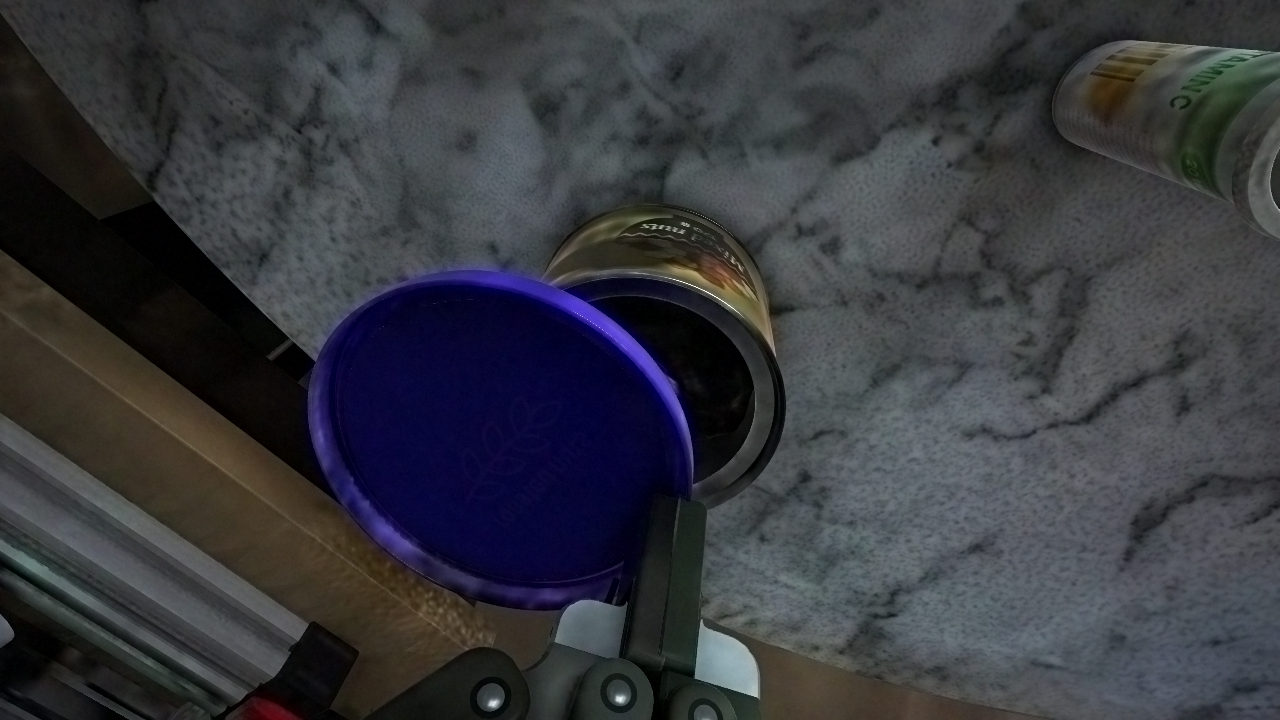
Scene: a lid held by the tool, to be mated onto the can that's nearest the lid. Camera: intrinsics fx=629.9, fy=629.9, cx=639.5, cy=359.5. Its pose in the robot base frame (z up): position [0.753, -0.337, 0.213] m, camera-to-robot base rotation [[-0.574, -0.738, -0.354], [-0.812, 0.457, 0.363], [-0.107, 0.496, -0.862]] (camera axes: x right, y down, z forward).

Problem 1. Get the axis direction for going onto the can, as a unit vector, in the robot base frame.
[0.00, 0.00, -1.00]
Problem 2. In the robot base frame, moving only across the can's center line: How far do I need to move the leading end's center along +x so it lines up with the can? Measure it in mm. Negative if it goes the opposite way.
-25.9
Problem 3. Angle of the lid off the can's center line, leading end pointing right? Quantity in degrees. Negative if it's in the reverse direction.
5
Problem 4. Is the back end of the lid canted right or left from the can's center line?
Left
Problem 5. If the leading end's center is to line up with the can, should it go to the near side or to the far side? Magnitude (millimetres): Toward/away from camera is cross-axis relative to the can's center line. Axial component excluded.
Far side, 6.4 mm
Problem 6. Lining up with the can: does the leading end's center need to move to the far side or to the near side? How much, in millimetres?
Far side, 6.4 mm
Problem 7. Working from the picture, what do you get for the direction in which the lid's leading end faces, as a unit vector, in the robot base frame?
[-0.08, -0.04, -1.00]
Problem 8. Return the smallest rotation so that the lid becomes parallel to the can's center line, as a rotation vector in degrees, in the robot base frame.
[2, -5, 0]
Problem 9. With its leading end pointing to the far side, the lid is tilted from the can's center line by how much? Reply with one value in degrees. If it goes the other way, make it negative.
1
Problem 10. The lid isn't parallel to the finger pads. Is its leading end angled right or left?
Right
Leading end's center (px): (507, 447)
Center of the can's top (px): (633, 412)
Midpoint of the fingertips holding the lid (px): (668, 522)
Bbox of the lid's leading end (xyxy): [333, 268, 693, 584]
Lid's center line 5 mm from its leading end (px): (499, 460)
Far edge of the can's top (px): (594, 515)
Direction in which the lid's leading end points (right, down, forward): [0.18, -0.45, 0.87]
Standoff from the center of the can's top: 37.6 mm
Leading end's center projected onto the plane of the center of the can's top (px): (546, 364)
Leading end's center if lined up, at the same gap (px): (615, 502)
